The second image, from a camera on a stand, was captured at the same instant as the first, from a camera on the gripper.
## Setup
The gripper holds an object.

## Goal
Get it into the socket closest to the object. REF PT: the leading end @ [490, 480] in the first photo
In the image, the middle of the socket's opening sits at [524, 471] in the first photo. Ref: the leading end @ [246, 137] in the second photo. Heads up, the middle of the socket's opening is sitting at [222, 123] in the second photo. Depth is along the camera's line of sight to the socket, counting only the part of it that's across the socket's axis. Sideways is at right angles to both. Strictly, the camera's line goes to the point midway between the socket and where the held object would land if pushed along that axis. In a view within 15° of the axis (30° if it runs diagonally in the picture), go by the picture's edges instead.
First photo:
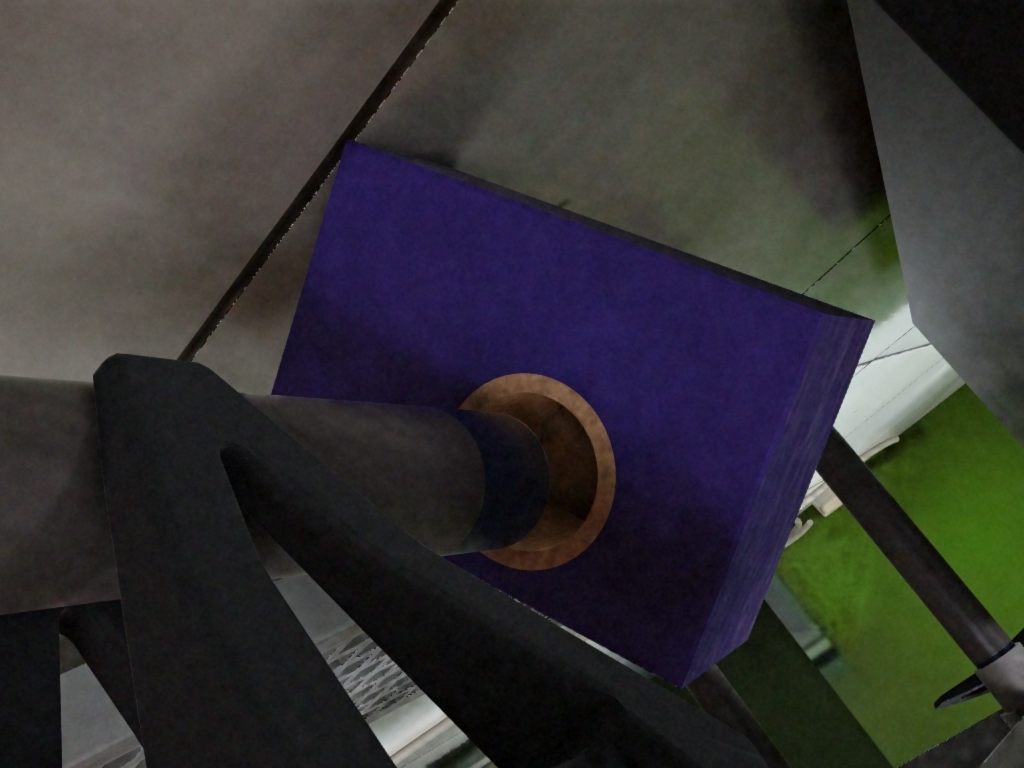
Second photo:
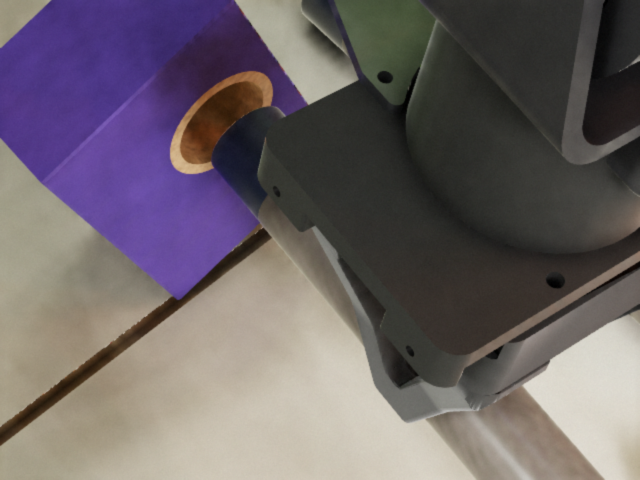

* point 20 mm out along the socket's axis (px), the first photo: [468, 482]
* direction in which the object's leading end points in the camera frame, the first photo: [0.49, 0.06, 0.87]
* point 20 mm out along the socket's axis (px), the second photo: [267, 169]
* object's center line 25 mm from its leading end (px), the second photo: [300, 201]
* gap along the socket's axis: 7.1 mm
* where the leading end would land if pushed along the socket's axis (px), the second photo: [230, 121]
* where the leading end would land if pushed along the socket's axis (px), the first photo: [510, 476]
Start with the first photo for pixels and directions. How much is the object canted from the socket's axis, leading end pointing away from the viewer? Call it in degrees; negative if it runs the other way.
0
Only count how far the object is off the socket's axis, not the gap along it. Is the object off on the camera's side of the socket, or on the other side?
the other side
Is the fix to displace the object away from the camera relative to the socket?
No
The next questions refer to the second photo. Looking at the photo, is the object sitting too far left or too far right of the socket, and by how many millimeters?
Too far right, 1.9 mm
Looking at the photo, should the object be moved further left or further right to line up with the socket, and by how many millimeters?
Further left, 1.9 mm
